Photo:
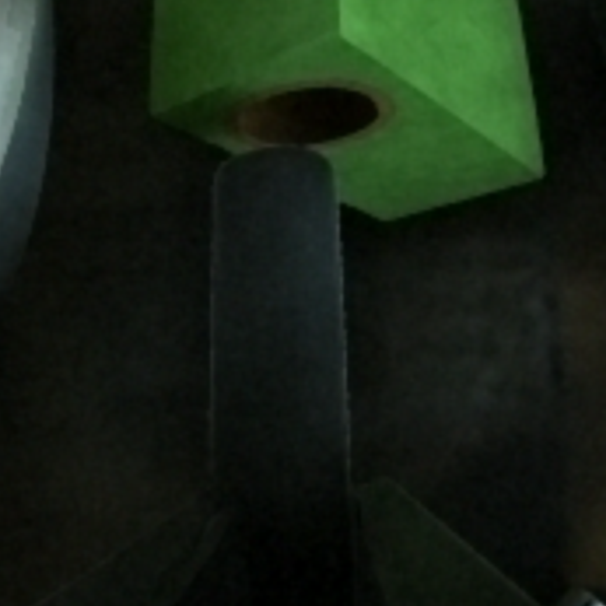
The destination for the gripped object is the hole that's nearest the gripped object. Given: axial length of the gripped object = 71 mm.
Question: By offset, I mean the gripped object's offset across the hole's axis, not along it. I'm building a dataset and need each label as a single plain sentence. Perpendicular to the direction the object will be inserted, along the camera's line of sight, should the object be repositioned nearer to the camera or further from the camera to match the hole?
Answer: It should be repositioned further from the camera.
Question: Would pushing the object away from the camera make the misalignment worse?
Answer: No
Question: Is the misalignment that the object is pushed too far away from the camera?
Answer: No
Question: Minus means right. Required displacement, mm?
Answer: -3.3 mm
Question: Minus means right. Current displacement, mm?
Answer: 3.3 mm
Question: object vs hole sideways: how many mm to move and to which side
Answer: 3.3 mm, right
